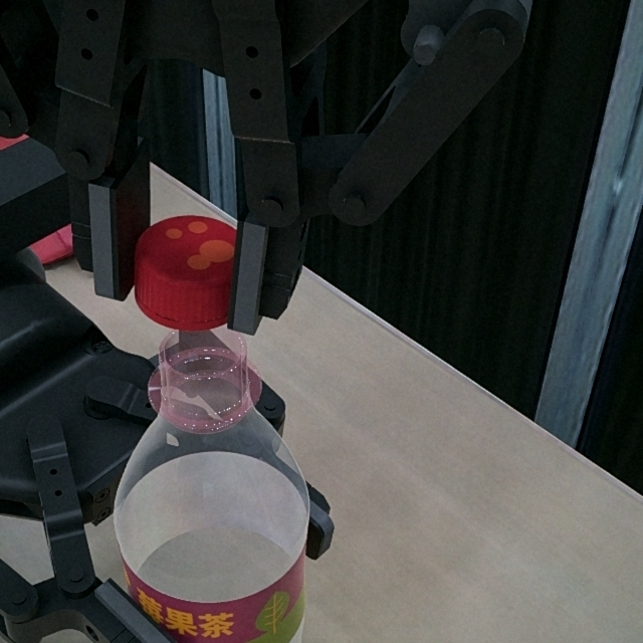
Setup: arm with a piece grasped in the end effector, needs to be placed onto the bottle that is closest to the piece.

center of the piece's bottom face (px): (191, 293)
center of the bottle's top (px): (202, 348)
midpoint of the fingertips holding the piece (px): (187, 275)
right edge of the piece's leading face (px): (246, 292)
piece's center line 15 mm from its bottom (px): (192, 248)
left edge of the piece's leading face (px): (134, 294)
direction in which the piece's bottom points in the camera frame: [-0.11, 0.73, 0.67]
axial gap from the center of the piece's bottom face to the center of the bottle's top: 24.1 mm
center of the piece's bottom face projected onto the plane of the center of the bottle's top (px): (197, 360)
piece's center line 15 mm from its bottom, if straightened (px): (186, 248)
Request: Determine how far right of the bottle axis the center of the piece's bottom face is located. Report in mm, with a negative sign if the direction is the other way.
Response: -1.8
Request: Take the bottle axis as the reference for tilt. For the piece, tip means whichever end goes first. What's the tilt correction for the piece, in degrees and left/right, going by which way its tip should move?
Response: 6° right
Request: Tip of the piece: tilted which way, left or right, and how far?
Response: 6° to the left
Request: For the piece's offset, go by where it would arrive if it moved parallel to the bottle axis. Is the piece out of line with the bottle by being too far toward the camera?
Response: Yes
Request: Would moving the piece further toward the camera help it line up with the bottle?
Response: No
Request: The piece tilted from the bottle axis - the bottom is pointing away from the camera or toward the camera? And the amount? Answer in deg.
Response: away, 2°
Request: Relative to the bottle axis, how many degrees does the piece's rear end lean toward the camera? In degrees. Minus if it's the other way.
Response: 2
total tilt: 6°
